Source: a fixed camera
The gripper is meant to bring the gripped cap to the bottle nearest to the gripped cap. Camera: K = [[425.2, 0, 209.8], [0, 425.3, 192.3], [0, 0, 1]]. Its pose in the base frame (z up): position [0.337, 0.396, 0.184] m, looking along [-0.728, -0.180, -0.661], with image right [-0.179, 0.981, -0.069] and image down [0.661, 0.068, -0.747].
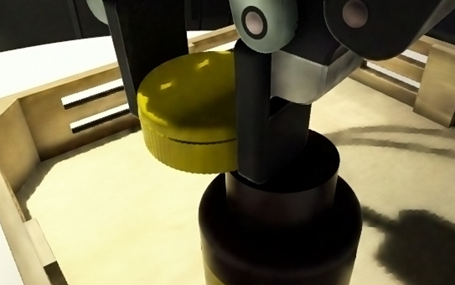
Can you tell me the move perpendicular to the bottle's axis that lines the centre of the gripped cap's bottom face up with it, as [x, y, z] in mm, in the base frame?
[5.3, 20.4, 0.0]
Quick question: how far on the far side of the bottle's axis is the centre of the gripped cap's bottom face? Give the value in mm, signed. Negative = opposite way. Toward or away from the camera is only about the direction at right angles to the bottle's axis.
7.9
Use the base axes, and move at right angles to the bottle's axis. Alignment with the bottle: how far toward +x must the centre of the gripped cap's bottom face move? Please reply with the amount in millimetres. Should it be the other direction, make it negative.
5.3
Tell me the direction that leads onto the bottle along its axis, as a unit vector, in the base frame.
[0.00, 0.00, -1.00]
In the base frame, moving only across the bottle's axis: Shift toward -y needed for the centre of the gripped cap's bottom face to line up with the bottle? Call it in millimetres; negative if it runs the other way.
-20.4
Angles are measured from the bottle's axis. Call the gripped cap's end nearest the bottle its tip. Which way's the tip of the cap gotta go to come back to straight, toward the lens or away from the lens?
Toward
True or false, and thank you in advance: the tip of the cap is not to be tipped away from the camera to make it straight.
True
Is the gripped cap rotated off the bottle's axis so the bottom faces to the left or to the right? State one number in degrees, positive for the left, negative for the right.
0
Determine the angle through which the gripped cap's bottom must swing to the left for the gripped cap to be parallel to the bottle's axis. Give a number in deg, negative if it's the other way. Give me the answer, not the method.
0
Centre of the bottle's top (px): (281, 155)
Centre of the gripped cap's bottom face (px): (212, 127)
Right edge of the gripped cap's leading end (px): (281, 125)
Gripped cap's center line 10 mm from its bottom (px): (209, 98)
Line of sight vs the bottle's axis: 53°
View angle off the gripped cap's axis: 53°
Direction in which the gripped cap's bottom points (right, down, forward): [0.07, 0.70, 0.71]
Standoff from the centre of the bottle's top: 4.7 mm
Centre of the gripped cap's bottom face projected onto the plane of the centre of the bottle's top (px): (213, 141)
